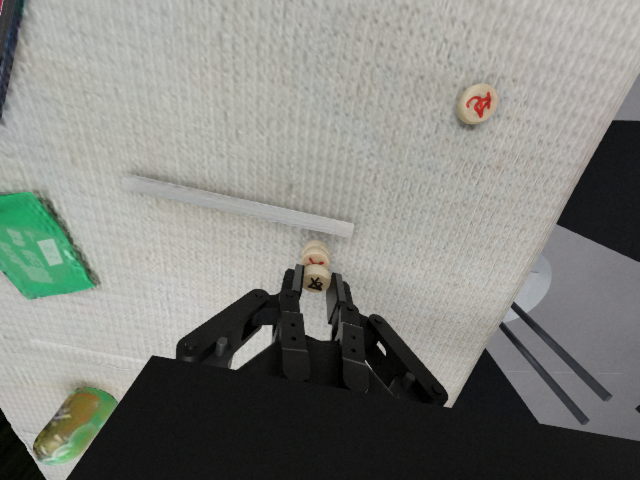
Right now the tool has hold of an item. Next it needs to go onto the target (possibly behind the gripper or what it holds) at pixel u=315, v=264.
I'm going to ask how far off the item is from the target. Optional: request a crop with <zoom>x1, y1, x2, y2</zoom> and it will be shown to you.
<zoom>260, 230, 360, 330</zoom>
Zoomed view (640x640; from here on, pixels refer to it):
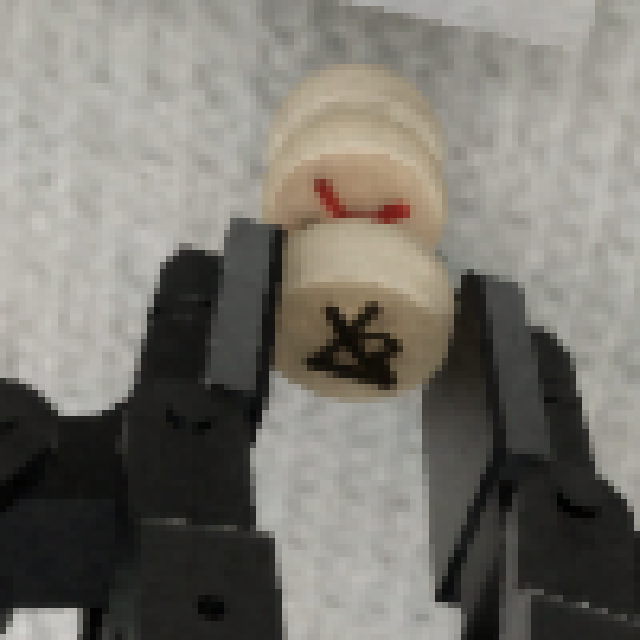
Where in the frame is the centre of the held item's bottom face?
(358, 279)
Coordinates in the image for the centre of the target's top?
(353, 223)
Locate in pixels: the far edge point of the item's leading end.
(357, 341)
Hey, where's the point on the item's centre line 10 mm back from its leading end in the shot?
(353, 337)
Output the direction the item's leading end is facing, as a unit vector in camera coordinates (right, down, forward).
[0.06, -0.62, 0.78]
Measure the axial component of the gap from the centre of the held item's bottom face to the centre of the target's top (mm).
8.8 mm
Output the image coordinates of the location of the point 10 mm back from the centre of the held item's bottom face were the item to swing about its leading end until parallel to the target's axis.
(357, 324)
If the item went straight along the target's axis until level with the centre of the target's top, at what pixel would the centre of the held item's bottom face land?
(359, 243)
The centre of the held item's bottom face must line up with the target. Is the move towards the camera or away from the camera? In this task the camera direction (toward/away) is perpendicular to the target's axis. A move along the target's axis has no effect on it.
Towards
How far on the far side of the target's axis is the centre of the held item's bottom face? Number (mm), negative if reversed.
3.0
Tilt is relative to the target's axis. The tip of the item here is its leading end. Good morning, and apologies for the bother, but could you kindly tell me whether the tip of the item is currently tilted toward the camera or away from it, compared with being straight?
Toward
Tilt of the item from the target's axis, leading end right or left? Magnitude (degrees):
Right, 3 degrees
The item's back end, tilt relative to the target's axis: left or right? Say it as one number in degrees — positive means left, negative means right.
3
